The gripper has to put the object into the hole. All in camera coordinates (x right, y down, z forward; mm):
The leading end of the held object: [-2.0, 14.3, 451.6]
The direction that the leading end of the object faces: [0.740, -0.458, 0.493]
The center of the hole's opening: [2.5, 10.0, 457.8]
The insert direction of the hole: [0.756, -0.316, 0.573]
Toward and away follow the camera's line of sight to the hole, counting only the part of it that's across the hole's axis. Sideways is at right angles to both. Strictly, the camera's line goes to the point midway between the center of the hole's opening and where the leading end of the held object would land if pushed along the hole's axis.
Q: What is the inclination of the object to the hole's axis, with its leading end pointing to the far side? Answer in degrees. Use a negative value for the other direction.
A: -5
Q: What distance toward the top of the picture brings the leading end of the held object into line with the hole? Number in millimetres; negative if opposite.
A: 2
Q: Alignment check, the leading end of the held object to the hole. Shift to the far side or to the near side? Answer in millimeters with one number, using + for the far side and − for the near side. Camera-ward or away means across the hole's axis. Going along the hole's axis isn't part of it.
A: 2
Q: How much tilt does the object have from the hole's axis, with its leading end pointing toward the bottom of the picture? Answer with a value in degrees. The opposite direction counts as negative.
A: -8
